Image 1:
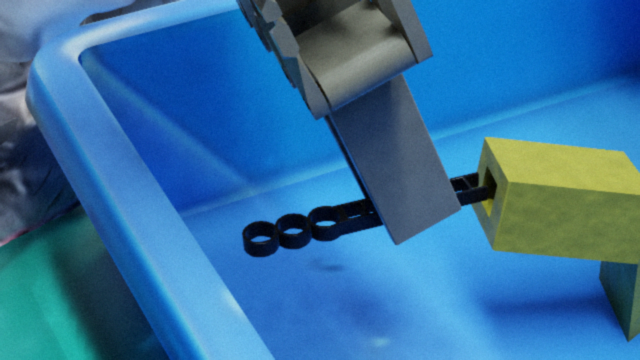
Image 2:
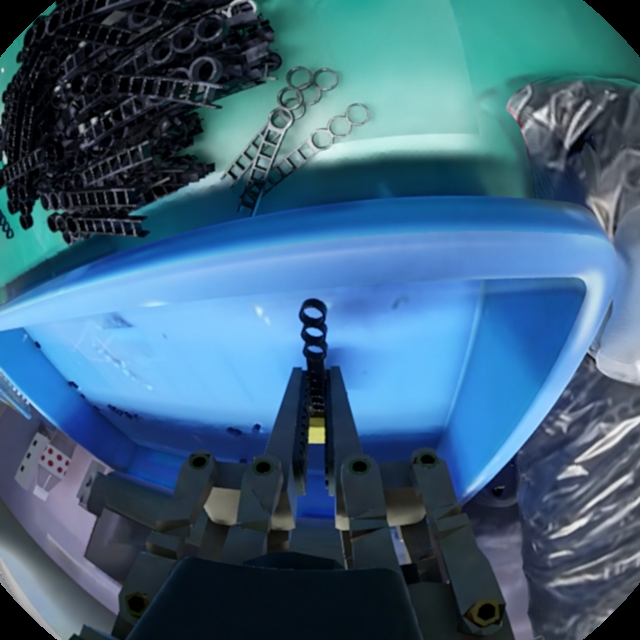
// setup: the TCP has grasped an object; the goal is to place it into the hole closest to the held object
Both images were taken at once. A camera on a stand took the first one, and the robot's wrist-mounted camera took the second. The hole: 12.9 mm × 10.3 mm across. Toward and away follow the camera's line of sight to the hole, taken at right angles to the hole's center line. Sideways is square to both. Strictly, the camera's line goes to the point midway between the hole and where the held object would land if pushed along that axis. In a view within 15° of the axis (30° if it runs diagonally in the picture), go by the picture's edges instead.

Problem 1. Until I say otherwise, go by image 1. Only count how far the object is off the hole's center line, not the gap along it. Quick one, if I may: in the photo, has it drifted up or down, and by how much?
Up, 1.4 mm

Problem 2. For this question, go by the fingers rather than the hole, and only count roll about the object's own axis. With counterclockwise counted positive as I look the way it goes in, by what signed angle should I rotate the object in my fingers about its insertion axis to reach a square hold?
9°

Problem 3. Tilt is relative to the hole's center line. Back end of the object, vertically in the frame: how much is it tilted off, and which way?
18°, down

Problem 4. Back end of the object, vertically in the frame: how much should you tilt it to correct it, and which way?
18°, up

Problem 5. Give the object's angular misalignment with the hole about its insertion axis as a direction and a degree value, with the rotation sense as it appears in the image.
clockwise 11 deg

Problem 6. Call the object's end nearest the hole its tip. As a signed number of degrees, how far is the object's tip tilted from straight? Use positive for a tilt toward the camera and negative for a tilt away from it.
-3°

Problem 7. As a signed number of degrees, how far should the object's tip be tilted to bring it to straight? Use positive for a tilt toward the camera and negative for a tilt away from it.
+3°

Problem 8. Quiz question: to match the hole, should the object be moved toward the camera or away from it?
Away from it
